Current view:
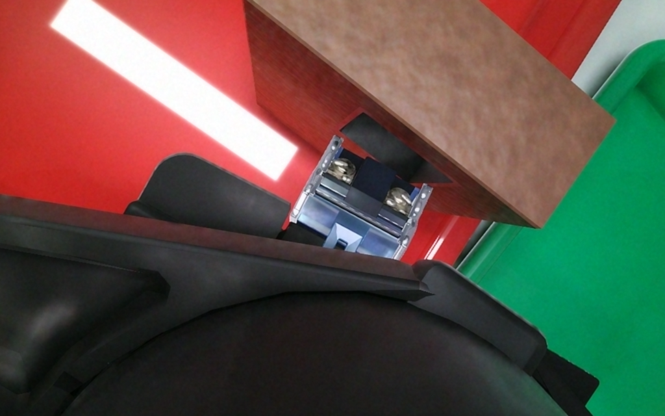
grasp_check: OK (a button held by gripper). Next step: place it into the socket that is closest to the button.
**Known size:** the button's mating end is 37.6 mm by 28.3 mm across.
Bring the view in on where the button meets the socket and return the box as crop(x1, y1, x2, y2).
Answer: crop(270, 50, 550, 330)
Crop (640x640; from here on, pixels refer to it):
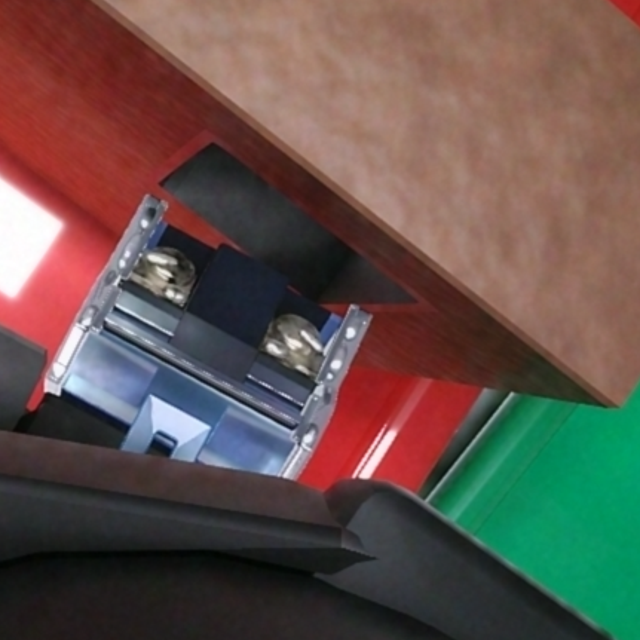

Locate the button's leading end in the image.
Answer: (234, 285)

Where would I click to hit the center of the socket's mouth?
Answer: (272, 235)

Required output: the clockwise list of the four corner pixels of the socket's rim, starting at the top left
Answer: (155, 183), (213, 140), (423, 303), (314, 304)

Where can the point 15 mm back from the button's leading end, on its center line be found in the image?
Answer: (179, 391)

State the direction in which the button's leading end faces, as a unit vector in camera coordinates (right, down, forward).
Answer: [0.46, -0.86, 0.20]

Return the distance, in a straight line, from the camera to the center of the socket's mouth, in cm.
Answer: 13.2 cm

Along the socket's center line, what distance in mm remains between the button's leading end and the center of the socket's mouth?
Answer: 8.6 mm

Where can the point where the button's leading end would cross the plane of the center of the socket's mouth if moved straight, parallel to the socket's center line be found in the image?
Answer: (275, 229)

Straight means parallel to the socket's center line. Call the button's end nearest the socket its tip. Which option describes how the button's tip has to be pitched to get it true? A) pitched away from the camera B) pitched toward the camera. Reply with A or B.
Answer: B

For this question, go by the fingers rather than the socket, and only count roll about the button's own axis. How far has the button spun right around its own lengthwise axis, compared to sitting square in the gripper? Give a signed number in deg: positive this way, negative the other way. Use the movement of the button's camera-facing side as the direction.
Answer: -6

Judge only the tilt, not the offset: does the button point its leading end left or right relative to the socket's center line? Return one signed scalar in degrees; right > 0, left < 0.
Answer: -8

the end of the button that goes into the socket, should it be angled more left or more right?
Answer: right

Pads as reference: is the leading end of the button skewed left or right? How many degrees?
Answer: 0°

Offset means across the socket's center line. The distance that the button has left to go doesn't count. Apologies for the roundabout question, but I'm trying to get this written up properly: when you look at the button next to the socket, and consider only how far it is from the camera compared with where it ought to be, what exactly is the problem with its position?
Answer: It's too close to the camera

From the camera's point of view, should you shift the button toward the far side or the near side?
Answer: The far side

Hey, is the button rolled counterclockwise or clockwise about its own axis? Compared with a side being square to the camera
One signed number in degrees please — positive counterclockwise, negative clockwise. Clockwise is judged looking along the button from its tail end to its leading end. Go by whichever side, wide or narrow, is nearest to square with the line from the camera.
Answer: -3

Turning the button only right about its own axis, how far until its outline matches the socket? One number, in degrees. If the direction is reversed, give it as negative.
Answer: 9

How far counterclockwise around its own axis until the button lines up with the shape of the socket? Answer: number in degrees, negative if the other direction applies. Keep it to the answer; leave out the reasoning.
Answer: -9

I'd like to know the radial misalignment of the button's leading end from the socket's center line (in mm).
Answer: 4.1
